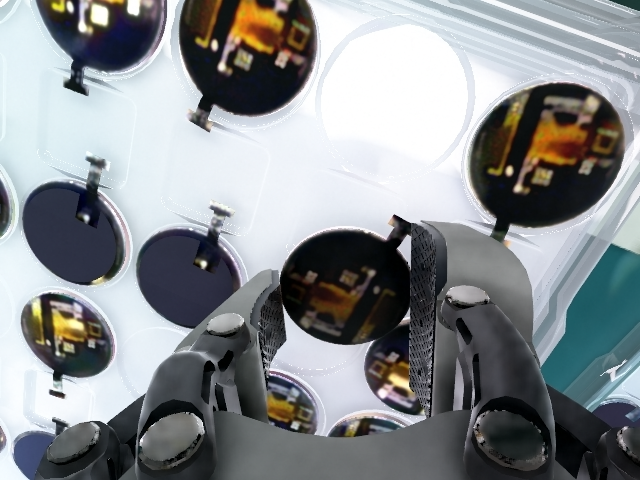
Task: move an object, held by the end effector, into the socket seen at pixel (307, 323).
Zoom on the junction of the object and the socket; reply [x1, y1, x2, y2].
[210, 60, 580, 430]
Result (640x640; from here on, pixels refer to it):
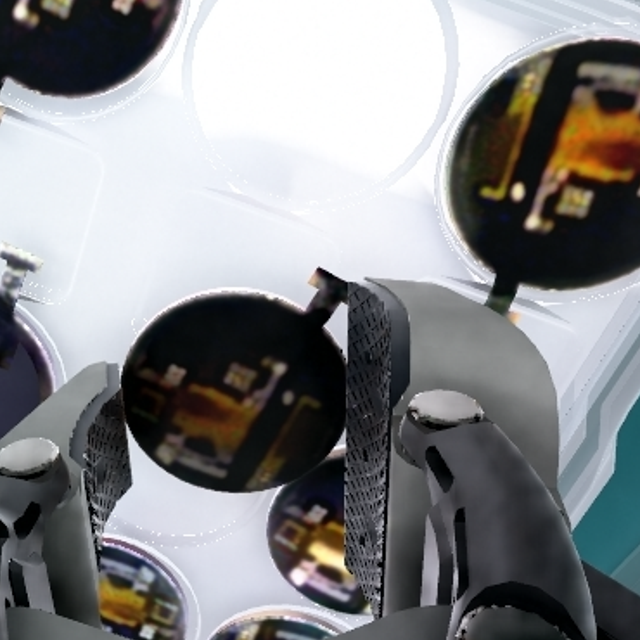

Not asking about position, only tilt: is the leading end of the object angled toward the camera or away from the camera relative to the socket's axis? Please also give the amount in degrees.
3.1 deg toward

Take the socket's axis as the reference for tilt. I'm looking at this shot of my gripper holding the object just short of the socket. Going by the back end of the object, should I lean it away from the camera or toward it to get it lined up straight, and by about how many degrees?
Toward the camera, 3.1°
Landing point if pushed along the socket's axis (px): (238, 369)

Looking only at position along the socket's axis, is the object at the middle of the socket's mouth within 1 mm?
No

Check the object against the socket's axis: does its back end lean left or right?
Right
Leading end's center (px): (234, 392)
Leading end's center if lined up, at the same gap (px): (159, 484)

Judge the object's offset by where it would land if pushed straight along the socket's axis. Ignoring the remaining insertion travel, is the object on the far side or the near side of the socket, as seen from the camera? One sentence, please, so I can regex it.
It is on the near side.

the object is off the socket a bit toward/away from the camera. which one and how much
toward, 26 mm
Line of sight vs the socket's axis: 33.5 deg
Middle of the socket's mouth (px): (168, 456)
